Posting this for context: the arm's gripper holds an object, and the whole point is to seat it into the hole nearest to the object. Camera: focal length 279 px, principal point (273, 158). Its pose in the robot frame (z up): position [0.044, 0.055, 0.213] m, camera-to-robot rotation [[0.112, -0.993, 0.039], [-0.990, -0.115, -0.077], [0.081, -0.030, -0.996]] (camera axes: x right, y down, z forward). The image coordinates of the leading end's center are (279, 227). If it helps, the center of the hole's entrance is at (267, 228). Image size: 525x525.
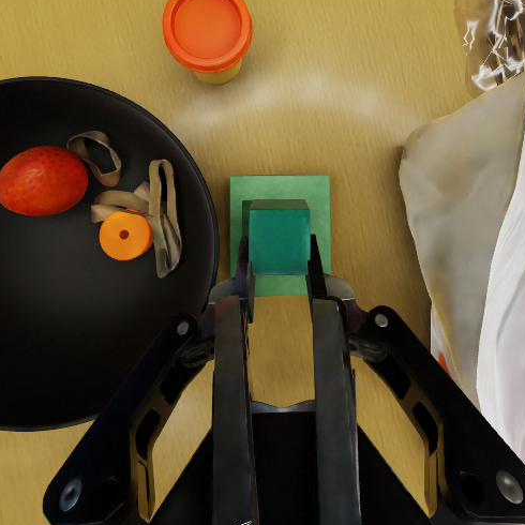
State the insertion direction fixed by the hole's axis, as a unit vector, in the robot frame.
[0.00, 0.00, -1.00]
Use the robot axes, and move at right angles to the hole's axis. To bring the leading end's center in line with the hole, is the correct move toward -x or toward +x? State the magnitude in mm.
4.4 mm -x
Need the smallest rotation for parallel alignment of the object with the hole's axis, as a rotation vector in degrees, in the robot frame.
[7, 6, 0]
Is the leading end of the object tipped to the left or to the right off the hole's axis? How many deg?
7.5° right
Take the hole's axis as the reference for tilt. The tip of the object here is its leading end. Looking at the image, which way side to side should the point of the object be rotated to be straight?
Left
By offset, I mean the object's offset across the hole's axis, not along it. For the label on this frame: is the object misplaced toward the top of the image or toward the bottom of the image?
Top
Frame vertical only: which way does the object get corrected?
Toward the bottom
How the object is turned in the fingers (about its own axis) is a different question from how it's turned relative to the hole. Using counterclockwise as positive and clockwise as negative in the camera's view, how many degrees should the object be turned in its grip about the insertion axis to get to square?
+2.8°
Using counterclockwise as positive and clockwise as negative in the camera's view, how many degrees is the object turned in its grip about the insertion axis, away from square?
-2.8°
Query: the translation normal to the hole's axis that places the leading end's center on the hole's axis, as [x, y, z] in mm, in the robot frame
[-4.4, 5.5, 0.0]
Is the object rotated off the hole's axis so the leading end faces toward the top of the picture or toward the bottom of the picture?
up
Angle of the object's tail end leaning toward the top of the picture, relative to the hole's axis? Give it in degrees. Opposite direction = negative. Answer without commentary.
-5.5
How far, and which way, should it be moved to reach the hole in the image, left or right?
6.0 mm left
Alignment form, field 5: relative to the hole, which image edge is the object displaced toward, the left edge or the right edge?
Right edge
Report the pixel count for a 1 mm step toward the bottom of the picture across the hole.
1.6
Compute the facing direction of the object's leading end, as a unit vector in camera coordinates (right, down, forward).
[0.05, -0.07, 1.00]
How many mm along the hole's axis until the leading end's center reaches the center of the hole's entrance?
Hard to tell from nearly end-on: about 10 to 29 mm. A side view would help.
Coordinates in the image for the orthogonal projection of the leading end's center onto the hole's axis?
(269, 234)
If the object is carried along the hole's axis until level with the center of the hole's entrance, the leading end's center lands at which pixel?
(277, 222)
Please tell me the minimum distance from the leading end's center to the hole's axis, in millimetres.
7.1
